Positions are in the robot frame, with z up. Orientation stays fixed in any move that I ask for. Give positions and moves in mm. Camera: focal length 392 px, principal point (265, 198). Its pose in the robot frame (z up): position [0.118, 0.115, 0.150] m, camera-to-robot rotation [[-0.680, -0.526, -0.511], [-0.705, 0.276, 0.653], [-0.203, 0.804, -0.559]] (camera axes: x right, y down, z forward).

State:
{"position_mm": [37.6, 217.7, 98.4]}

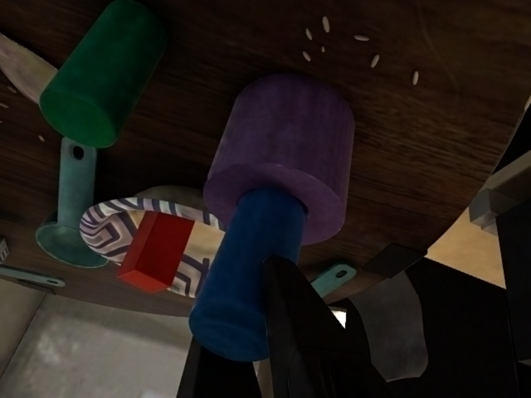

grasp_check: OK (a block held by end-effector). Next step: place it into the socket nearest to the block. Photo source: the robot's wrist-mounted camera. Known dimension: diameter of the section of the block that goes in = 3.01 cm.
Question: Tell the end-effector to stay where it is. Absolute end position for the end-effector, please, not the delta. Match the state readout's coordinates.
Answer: [37.6, 217.7, 98.4]
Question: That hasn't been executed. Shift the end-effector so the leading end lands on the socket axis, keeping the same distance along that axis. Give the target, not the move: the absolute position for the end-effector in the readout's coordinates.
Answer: [33.6, 222.4, 98.4]
